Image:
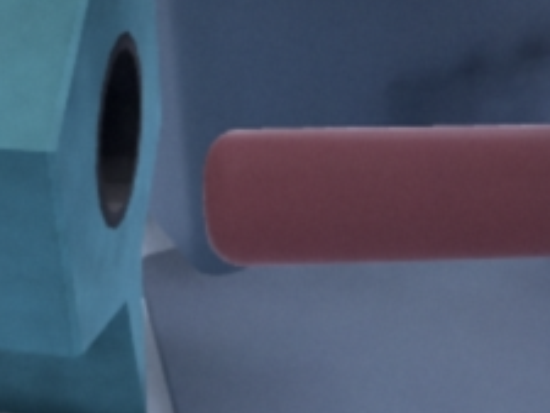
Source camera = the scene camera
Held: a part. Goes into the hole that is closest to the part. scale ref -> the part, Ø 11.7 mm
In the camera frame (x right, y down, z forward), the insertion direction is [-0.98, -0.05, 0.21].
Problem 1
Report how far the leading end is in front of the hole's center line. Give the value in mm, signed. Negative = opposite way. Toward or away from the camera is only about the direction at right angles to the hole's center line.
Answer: 5.2
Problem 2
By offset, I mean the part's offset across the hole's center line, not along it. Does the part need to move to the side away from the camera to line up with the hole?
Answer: Yes
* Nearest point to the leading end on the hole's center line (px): (217, 136)
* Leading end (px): (207, 198)
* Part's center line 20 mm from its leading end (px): (446, 194)
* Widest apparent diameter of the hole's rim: 166 px
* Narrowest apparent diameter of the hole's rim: 37 px
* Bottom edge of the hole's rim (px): (115, 213)
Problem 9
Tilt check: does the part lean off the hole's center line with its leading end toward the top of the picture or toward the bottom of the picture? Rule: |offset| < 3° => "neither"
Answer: Down
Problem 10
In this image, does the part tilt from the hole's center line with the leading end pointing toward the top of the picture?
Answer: No
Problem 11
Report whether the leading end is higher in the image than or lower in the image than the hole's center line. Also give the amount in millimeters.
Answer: Lower, 5.6 mm
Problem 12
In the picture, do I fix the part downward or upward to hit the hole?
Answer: Fix it upward in the picture.
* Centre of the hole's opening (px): (121, 129)
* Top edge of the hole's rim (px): (128, 47)
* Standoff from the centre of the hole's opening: 9.3 mm
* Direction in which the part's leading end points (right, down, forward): [-0.98, 0.05, 0.19]
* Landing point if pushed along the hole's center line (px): (104, 189)
